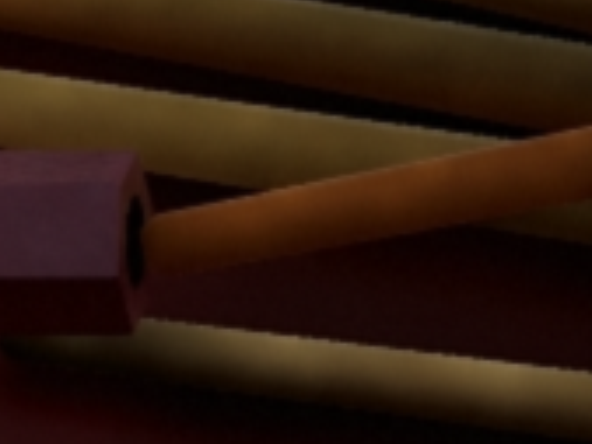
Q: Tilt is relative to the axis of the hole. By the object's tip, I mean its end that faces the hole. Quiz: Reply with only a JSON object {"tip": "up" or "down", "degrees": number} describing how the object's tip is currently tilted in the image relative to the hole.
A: {"tip": "down", "degrees": 11}
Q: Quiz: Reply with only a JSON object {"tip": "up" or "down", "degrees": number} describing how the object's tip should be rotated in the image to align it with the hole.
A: {"tip": "up", "degrees": 11}
